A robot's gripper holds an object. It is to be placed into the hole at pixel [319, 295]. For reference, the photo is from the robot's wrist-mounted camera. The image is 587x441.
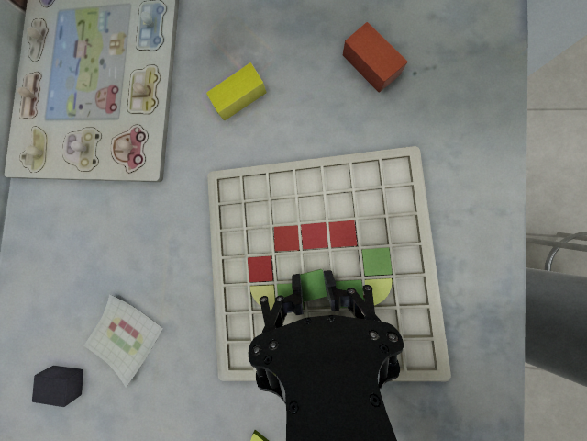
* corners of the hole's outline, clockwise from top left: (305, 282), (331, 281), (334, 308), (307, 309)
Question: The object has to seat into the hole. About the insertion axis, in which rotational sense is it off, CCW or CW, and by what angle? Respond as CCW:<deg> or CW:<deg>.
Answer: CCW:10
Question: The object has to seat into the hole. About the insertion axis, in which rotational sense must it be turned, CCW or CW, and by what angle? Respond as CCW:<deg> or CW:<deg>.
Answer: CW:10
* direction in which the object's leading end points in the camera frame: [0.05, 0.10, 0.99]
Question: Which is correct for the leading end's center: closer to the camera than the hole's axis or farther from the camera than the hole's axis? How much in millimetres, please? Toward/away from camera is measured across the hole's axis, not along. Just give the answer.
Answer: closer, 11.8 mm
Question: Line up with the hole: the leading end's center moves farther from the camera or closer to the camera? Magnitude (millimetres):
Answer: farther, 11.8 mm
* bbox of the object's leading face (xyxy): [297, 268, 328, 300]
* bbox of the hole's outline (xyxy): [305, 281, 334, 309]
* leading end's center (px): (312, 284)
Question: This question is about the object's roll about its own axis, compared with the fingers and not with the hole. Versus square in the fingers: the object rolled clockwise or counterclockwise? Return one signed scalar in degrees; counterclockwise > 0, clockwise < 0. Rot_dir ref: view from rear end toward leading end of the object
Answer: 8
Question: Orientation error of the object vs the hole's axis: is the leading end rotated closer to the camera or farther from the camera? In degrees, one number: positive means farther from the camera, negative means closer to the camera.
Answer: 3
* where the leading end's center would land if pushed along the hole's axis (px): (312, 283)
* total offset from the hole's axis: 13.3 mm
